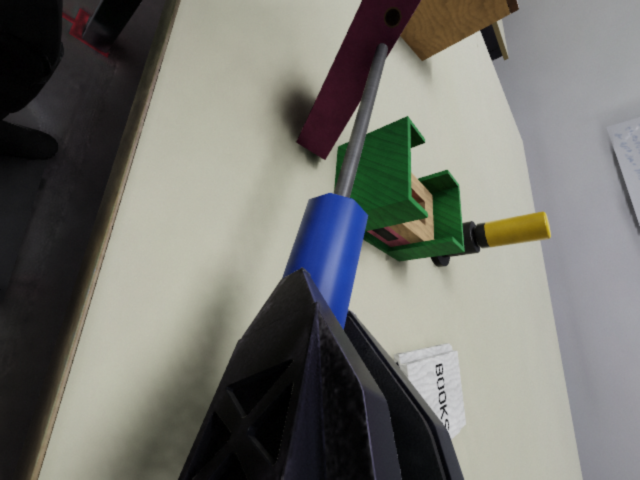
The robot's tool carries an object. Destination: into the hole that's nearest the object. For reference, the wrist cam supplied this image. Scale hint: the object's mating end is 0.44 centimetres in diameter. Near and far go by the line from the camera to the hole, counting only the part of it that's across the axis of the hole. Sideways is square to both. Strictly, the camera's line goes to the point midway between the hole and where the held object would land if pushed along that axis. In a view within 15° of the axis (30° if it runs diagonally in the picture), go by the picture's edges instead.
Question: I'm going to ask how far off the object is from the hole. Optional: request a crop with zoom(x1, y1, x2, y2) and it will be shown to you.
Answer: zoom(320, 0, 460, 140)
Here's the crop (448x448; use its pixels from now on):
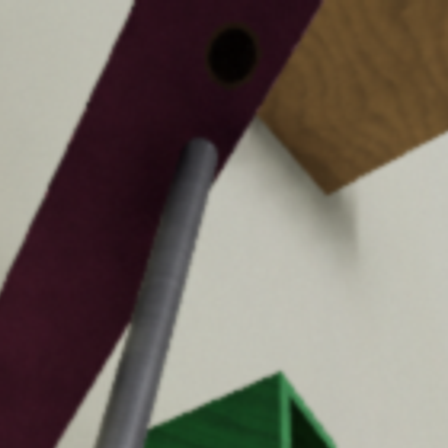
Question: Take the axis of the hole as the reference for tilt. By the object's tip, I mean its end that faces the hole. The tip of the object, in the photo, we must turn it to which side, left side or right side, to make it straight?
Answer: right
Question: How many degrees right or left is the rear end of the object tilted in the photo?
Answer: 8.2° right.
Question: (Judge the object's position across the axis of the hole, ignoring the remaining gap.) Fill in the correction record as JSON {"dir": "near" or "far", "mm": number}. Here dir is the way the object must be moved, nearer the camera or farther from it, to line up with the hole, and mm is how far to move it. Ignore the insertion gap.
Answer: {"dir": "near", "mm": 9.0}
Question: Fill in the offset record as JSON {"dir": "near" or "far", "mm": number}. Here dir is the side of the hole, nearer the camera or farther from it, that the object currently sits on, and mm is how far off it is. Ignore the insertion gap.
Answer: {"dir": "far", "mm": 9.0}
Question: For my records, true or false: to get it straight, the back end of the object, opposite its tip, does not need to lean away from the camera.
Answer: True
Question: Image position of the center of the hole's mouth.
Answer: (232, 55)
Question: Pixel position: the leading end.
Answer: (200, 150)
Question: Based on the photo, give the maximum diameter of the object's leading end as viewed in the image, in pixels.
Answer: 37
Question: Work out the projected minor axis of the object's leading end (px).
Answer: 35
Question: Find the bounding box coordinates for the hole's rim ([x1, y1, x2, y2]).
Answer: [209, 28, 255, 82]
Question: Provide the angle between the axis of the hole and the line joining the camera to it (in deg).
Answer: 17.4
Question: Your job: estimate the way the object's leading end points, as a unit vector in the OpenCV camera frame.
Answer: [0.24, -0.83, 0.49]
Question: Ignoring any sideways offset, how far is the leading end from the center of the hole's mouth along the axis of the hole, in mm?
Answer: 1.5 mm
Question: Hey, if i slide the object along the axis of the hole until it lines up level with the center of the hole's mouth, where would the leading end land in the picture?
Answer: (203, 145)
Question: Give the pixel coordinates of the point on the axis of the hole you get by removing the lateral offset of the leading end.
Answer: (229, 60)
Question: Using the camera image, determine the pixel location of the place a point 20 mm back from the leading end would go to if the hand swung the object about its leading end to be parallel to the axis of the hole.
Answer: (160, 219)
